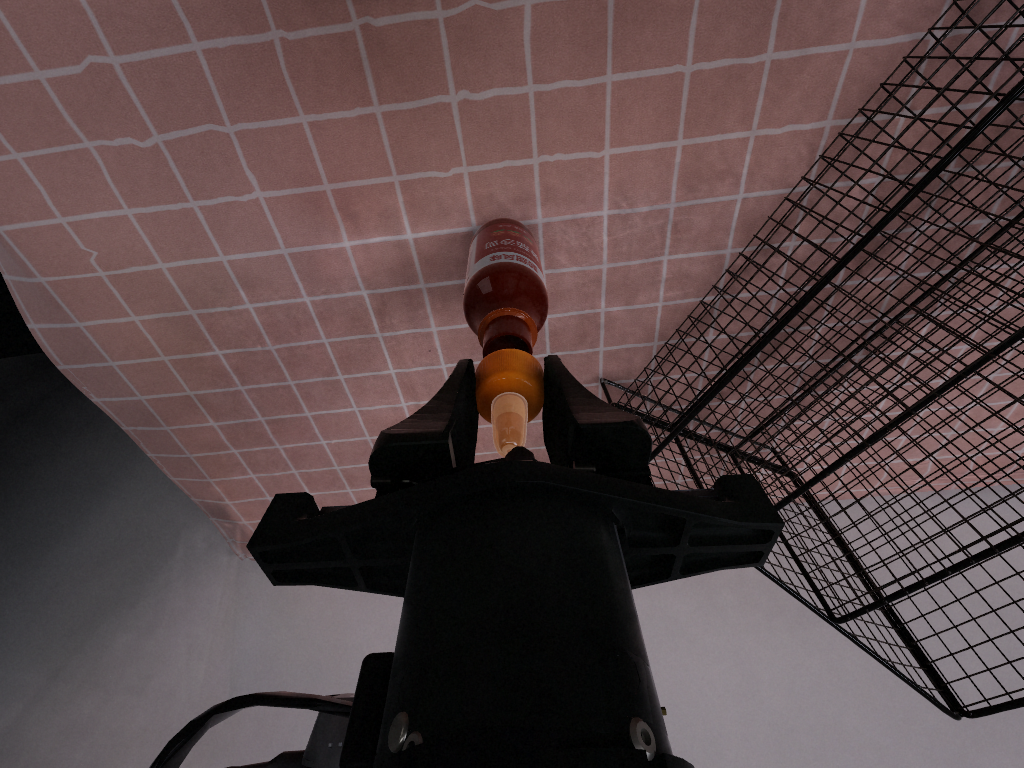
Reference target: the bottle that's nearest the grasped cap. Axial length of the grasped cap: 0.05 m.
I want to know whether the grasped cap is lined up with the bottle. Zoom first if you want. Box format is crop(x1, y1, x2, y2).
crop(420, 300, 610, 490)
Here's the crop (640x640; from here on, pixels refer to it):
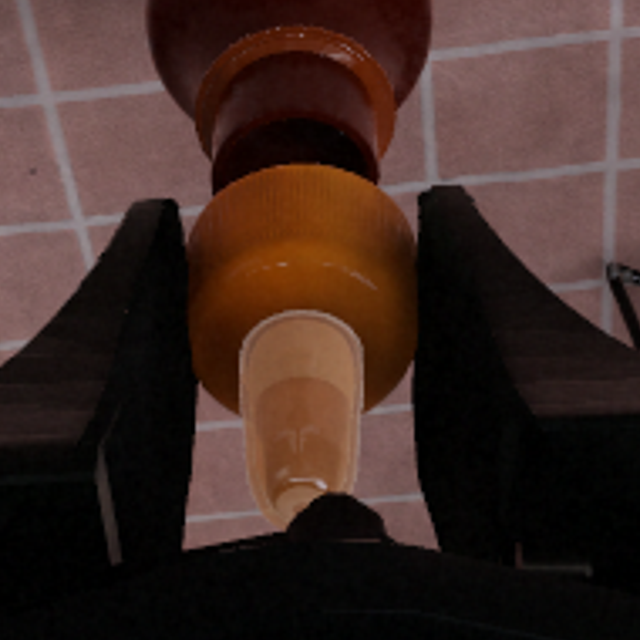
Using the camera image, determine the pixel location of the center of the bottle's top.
(295,182)
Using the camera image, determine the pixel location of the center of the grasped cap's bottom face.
(301,262)
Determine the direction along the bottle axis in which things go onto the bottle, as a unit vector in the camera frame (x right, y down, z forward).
[-0.03, -0.61, 0.79]
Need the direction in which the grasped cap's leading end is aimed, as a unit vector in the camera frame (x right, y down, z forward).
[-0.03, -0.57, 0.82]
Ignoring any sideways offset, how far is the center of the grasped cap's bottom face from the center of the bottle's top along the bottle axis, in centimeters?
1.59 cm
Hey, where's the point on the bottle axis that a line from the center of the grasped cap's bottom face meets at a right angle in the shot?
(297,246)
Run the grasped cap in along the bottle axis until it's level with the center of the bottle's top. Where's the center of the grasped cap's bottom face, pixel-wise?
(298,197)
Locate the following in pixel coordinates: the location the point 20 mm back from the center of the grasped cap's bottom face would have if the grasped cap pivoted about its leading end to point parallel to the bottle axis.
(304,356)
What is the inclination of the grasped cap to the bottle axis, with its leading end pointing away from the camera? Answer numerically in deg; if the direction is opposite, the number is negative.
3
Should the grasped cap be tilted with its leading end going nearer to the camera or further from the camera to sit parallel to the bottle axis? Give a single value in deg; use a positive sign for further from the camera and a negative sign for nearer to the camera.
-3
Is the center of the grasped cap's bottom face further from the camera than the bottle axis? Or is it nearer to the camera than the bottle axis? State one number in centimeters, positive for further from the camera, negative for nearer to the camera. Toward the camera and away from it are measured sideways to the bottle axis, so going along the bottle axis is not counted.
0.28
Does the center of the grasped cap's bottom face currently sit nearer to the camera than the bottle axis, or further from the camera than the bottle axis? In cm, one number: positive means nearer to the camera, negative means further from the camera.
-0.28
